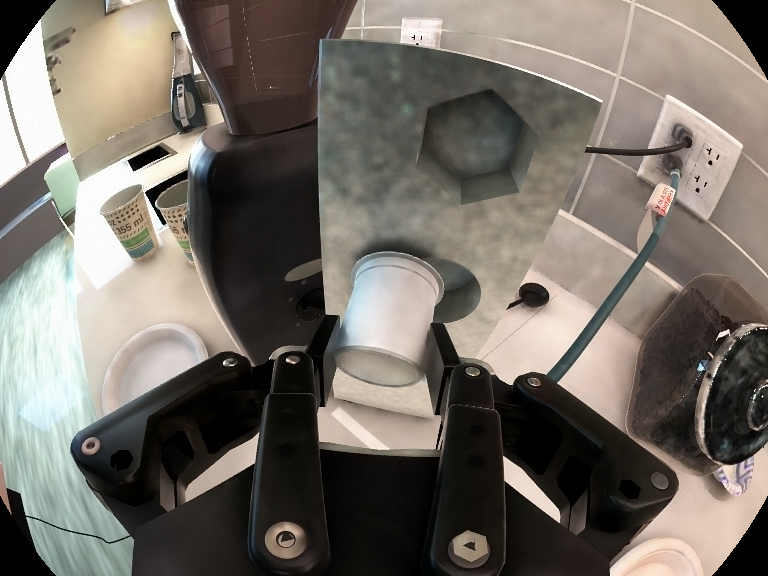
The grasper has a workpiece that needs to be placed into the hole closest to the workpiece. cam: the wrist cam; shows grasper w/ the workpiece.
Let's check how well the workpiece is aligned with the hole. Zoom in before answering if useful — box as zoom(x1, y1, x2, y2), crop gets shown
zoom(290, 150, 610, 470)
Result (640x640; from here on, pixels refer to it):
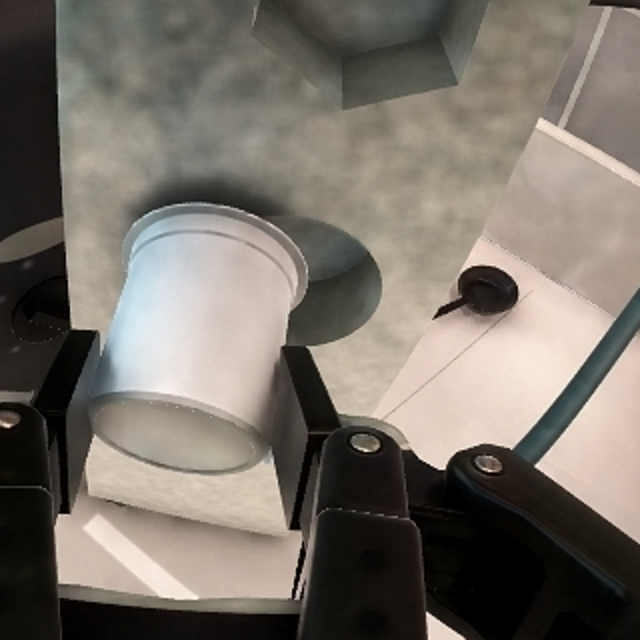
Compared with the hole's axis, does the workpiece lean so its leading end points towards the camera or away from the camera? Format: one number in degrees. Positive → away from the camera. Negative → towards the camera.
-6
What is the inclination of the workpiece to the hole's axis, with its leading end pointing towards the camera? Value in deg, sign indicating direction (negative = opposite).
6
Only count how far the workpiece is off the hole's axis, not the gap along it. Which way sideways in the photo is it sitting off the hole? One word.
left
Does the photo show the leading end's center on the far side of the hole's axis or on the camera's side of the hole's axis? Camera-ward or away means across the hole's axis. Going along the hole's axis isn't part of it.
camera's side
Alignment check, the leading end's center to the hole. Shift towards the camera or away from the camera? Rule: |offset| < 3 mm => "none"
away
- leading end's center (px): [214, 268]
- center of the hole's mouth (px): [288, 288]
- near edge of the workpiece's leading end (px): [220, 200]
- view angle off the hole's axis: 46°
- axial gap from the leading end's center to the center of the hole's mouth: 1.7 mm
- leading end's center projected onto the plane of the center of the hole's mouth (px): [215, 263]
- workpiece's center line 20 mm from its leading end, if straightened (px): [199, 331]
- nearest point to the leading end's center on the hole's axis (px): [288, 293]
